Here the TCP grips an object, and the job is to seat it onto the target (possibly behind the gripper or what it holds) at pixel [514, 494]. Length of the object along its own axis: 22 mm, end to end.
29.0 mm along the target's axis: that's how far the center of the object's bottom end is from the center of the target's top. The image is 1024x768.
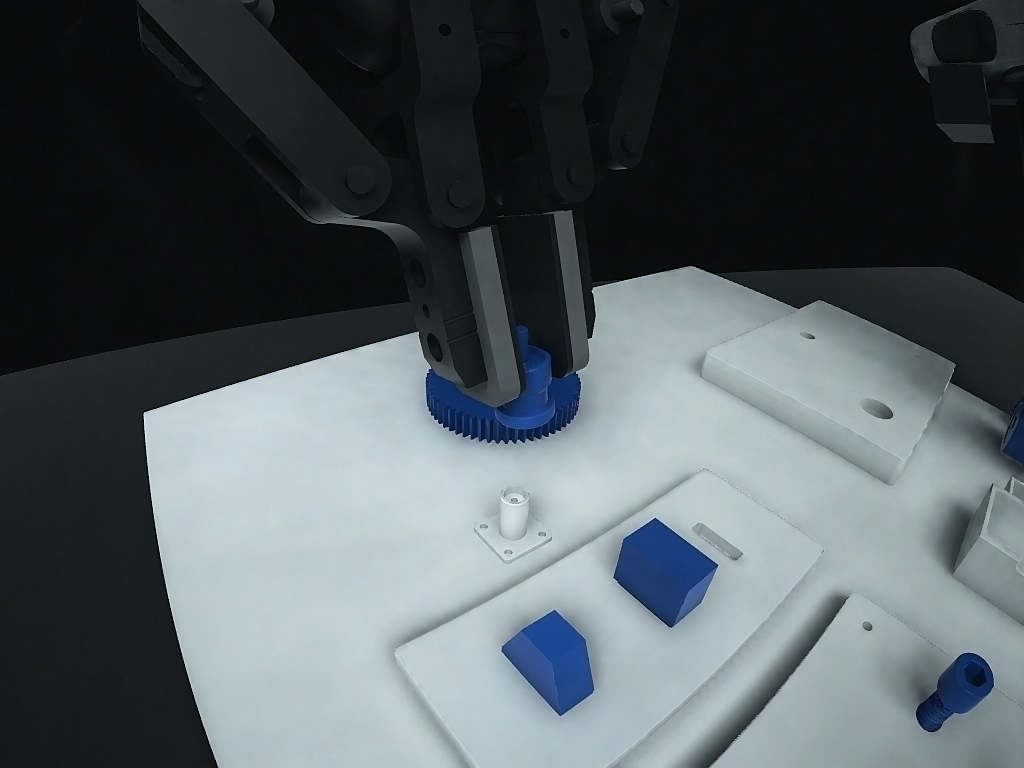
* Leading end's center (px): [524, 413]
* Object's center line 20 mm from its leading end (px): [520, 338]
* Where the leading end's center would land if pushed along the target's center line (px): [519, 500]
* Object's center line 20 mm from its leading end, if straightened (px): [529, 338]
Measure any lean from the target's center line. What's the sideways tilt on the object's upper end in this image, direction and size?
Left, 6°
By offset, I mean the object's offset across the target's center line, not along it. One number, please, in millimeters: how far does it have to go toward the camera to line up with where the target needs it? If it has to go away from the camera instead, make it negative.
-2.2 mm
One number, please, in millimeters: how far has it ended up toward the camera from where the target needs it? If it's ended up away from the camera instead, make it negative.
+2.2 mm
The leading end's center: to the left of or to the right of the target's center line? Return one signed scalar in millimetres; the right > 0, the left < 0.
1.4
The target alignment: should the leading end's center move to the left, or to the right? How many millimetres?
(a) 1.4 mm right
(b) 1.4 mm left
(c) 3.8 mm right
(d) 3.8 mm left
b
